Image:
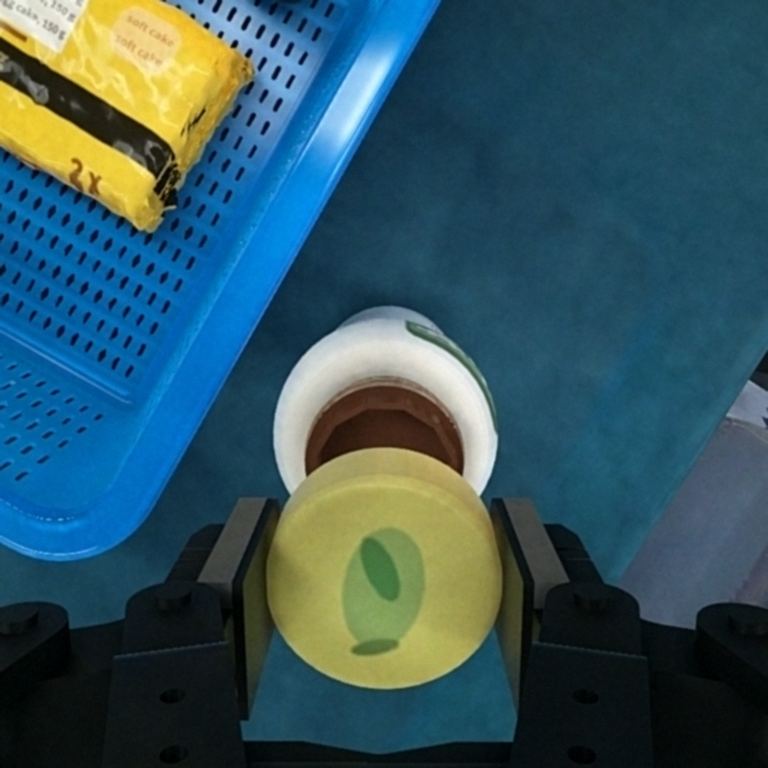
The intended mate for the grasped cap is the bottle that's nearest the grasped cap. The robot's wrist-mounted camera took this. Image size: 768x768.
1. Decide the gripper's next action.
Swing the grasped cap's back end 10° up in the image, pivoting on its leading end. Move the grasped cap 0.6 mm left and 4.5 mm up in the image. Then guide it straight on.
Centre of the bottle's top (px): [383, 475]
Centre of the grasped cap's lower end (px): [385, 547]
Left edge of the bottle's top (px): [309, 475]
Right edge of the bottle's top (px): [458, 475]
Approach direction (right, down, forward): [0.01, -0.12, 0.99]
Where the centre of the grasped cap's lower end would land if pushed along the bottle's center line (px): [386, 495]
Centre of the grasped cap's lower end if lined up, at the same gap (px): [381, 522]
